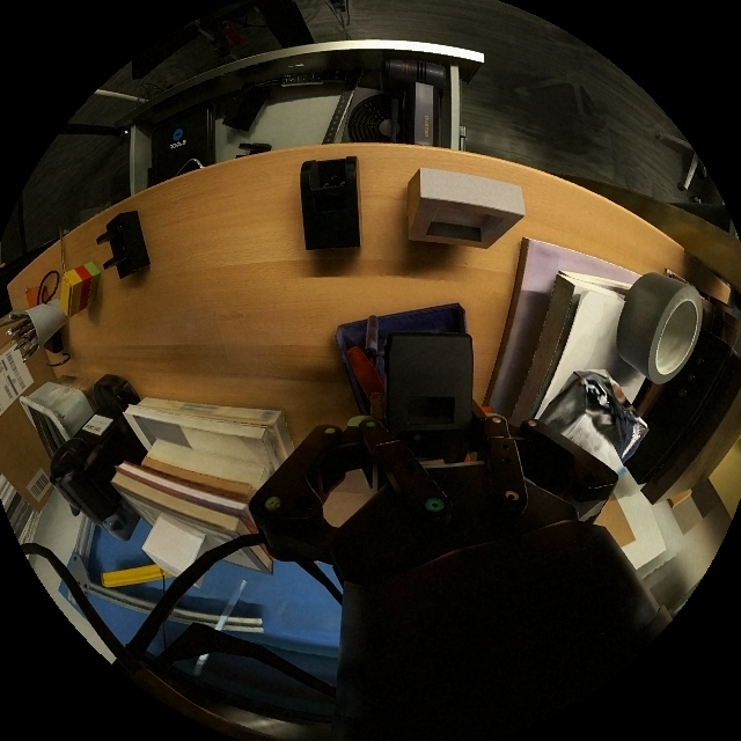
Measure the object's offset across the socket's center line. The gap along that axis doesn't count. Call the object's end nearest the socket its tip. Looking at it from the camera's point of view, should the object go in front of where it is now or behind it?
behind
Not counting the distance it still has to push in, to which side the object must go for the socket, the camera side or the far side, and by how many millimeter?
To the far side, 25 mm.
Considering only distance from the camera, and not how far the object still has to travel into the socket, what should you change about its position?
Move it farther from the camera
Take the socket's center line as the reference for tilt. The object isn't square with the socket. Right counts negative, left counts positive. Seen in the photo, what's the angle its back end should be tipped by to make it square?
3°
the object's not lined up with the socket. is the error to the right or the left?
to the left
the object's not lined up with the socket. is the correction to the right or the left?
to the right
